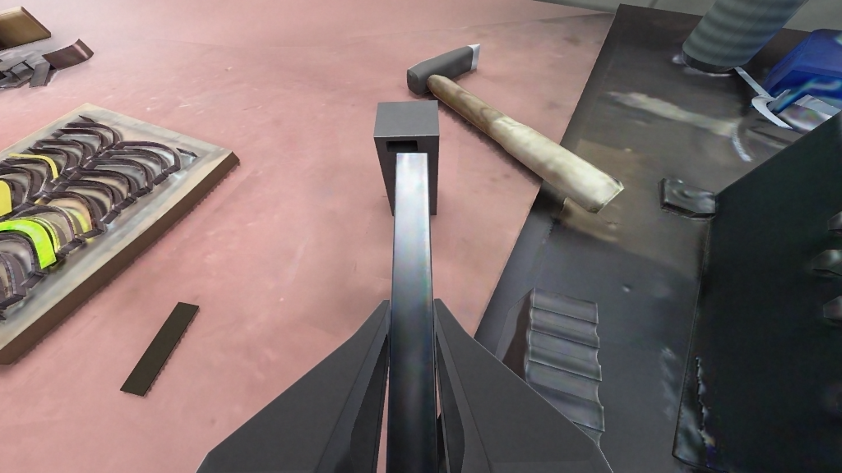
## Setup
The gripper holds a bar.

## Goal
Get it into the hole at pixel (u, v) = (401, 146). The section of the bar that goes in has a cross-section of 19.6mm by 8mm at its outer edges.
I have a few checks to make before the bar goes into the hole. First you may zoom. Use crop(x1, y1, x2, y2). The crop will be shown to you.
crop(330, 40, 520, 230)
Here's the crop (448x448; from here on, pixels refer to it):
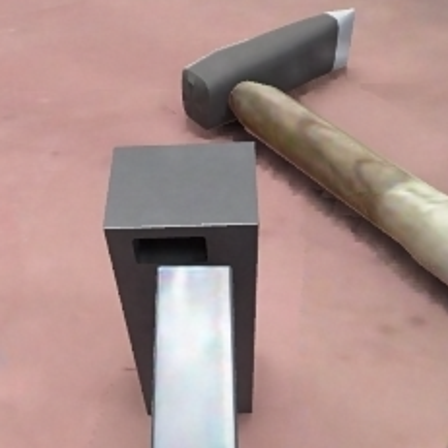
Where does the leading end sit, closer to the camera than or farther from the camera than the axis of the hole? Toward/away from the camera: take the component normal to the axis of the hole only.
closer
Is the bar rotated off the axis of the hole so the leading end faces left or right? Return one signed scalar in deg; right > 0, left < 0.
-1
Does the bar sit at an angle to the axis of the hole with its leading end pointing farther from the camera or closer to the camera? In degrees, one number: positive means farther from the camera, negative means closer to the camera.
-6
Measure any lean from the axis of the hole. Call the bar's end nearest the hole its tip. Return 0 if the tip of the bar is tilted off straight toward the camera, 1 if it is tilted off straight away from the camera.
0
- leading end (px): (195, 274)
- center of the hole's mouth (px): (170, 250)
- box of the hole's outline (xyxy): [131, 236, 207, 264]
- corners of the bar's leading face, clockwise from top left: (156, 263), (232, 263), (231, 284), (159, 285)
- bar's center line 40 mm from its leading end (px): (195, 406)
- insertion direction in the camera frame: [0.00, -0.87, 0.50]
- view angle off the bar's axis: 48 degrees
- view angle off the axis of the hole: 40 degrees
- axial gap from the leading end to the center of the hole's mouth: 13.8 mm
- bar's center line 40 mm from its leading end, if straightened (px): (192, 397)
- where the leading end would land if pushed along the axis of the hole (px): (195, 238)
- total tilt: 6 degrees
